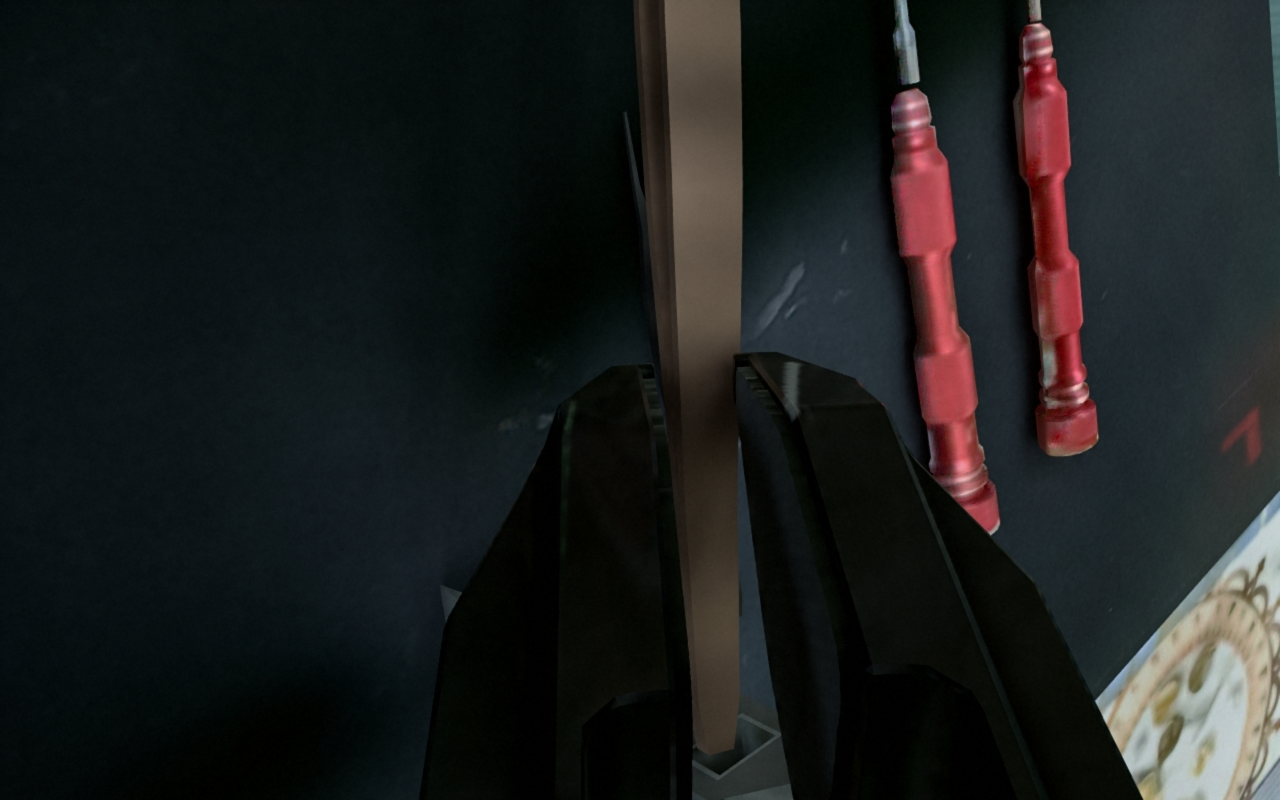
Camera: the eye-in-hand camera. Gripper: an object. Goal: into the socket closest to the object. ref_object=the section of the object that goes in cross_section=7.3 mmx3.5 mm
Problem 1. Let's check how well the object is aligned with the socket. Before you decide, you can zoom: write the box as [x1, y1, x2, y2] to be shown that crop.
[540, 390, 950, 800]
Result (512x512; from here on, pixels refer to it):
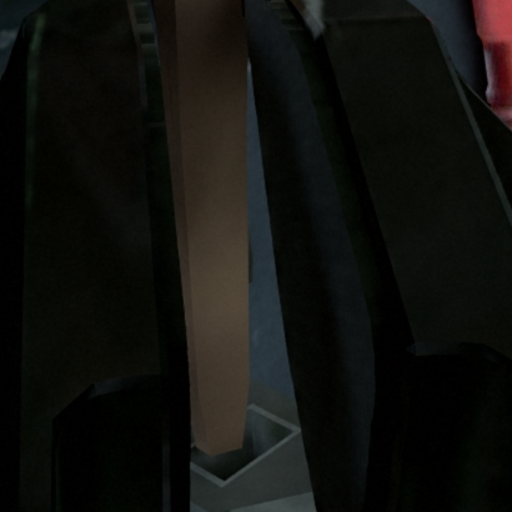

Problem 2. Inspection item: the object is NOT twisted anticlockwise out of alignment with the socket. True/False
True

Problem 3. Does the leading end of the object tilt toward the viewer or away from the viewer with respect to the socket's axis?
toward
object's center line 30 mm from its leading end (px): (204, 104)
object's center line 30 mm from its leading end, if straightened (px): (193, 127)
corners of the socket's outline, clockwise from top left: (180, 455), (250, 408), (294, 431), (224, 481)
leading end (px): (219, 447)

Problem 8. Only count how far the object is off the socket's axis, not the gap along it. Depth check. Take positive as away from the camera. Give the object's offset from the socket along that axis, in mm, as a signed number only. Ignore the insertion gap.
-2

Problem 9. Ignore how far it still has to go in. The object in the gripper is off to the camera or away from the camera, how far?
To the camera, 2 mm.

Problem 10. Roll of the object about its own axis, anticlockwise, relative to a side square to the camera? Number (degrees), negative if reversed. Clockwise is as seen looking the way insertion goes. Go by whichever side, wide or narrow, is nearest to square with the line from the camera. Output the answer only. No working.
+31
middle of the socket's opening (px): (237, 443)
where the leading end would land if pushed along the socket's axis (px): (220, 460)
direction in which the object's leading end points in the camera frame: [0.04, 1.00, 0.04]
